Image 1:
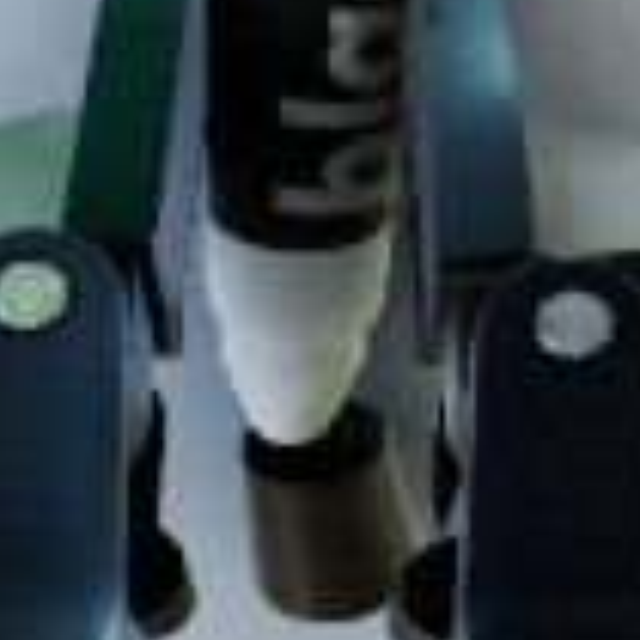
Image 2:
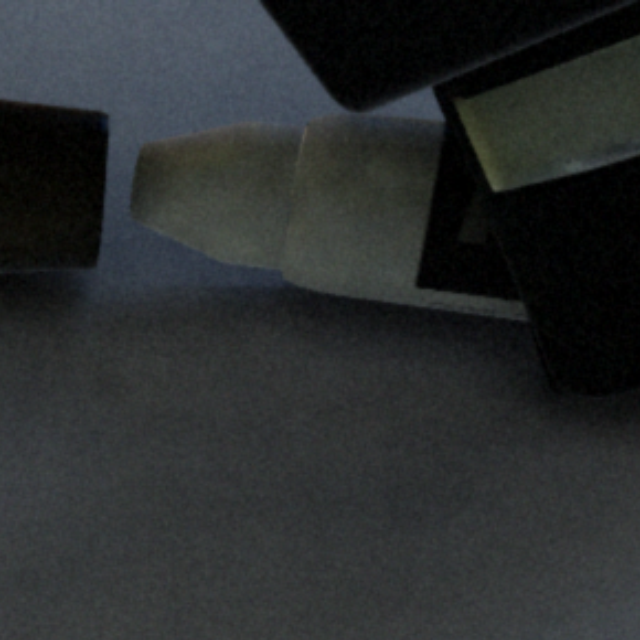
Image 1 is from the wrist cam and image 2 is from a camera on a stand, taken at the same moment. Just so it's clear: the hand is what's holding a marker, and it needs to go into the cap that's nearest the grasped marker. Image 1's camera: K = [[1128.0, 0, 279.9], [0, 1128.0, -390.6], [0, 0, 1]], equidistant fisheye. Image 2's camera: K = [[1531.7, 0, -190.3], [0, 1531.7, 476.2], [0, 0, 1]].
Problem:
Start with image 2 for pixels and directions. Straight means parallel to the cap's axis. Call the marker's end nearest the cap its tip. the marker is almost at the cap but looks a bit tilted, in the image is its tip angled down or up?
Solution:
its tip is angled up.
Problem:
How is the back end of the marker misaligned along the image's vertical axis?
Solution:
Tilted down
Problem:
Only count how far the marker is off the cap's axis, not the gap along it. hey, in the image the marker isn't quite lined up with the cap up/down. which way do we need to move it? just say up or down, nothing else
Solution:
down
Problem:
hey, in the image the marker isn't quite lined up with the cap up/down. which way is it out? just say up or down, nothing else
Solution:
up
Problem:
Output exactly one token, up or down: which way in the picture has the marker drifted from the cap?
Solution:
up
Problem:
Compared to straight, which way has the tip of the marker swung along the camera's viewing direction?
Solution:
Away from the camera
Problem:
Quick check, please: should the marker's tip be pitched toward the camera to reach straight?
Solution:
Yes
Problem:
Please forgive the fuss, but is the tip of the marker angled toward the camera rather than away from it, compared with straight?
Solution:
No
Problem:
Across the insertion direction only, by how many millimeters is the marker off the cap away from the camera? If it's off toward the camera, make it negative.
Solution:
+2 mm
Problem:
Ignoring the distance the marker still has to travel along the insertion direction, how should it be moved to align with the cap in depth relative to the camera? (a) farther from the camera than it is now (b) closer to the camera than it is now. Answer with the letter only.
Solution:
b
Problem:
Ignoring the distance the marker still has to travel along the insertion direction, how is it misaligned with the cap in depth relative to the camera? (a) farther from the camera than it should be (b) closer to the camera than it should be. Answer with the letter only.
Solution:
a
